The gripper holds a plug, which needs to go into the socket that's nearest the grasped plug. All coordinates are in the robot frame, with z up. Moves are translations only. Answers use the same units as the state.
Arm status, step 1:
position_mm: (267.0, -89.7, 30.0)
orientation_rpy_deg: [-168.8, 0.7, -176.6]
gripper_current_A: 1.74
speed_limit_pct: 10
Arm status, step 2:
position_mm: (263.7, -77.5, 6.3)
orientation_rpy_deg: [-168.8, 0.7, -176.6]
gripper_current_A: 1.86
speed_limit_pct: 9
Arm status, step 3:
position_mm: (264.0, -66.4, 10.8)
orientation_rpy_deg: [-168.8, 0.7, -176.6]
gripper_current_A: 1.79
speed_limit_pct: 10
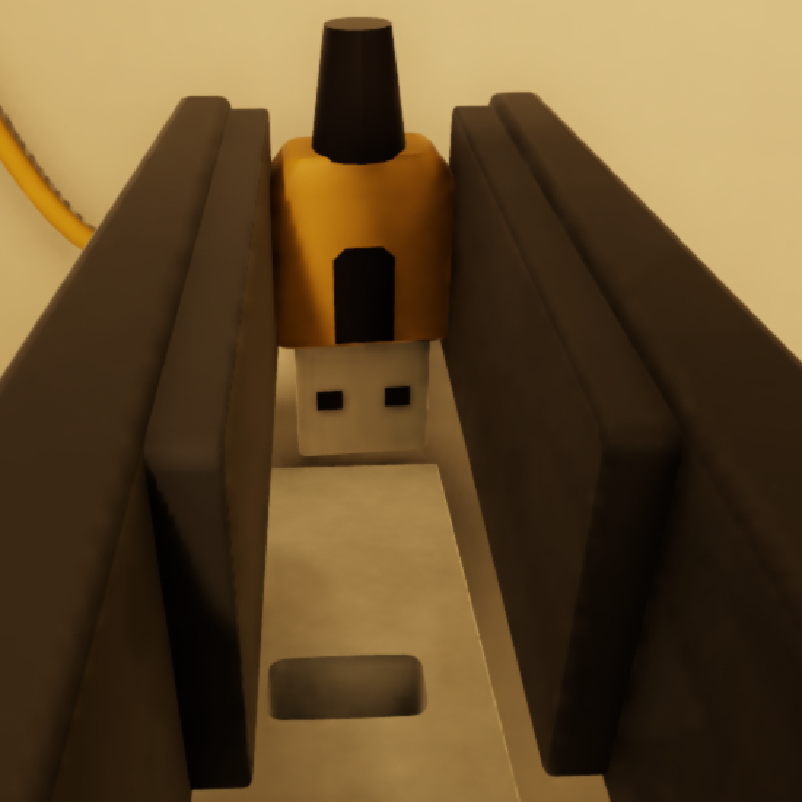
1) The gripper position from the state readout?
(264.0, -66.4, 10.8)

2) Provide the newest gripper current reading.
1.79 A

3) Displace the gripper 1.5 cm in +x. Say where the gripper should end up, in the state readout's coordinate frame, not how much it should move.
(279.0, -66.4, 10.8)
